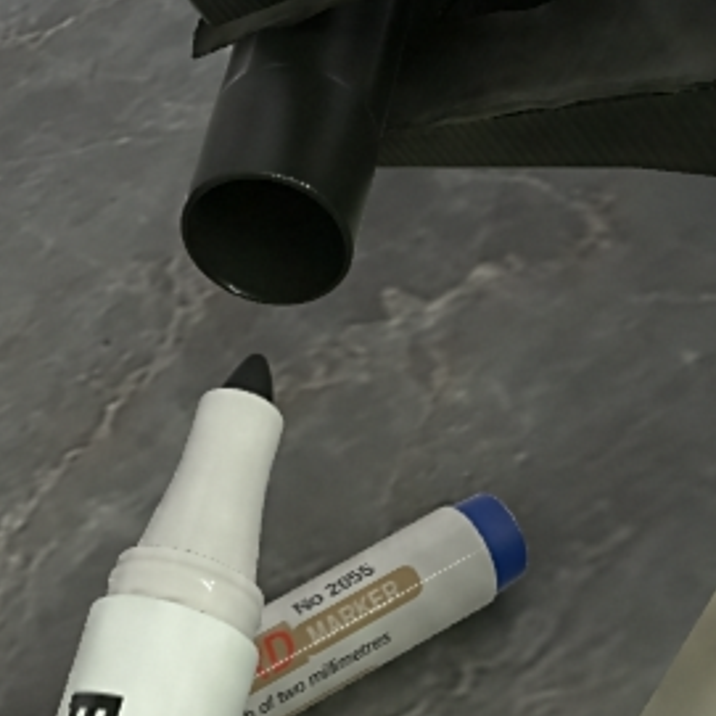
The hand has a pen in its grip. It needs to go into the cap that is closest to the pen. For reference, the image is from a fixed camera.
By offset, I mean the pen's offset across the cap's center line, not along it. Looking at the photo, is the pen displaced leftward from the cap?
No
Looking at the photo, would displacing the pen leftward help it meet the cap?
Yes
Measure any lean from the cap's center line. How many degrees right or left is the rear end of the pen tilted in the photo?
2° left.
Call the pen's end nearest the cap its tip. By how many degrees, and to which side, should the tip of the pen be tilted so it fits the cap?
2° to the left
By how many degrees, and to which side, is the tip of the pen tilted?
2° to the right
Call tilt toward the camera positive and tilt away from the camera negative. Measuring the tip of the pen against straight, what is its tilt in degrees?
+9°
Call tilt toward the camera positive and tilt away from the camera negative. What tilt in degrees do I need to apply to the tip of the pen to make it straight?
-9°
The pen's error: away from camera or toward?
Away from the camera.
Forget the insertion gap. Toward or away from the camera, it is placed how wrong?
Too far away from the camera
